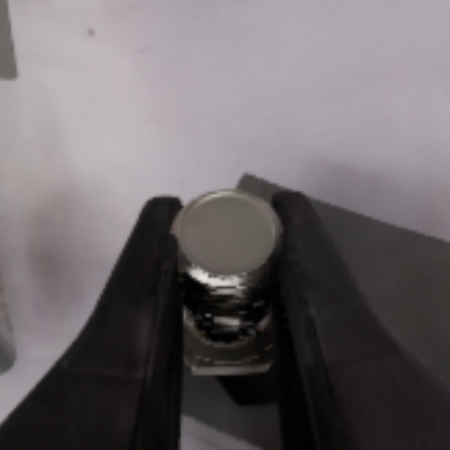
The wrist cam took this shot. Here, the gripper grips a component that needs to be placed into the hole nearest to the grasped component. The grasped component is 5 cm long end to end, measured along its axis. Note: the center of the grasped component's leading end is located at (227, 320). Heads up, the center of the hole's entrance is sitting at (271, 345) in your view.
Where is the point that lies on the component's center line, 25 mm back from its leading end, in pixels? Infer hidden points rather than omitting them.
(227, 286)

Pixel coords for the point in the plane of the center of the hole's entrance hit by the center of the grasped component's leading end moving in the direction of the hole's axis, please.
(227, 334)

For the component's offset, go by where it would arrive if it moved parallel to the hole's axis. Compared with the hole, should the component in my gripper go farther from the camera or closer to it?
It should go closer to the camera.

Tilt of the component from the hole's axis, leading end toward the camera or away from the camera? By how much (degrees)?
3.6 degrees away

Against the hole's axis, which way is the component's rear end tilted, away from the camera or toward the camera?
toward
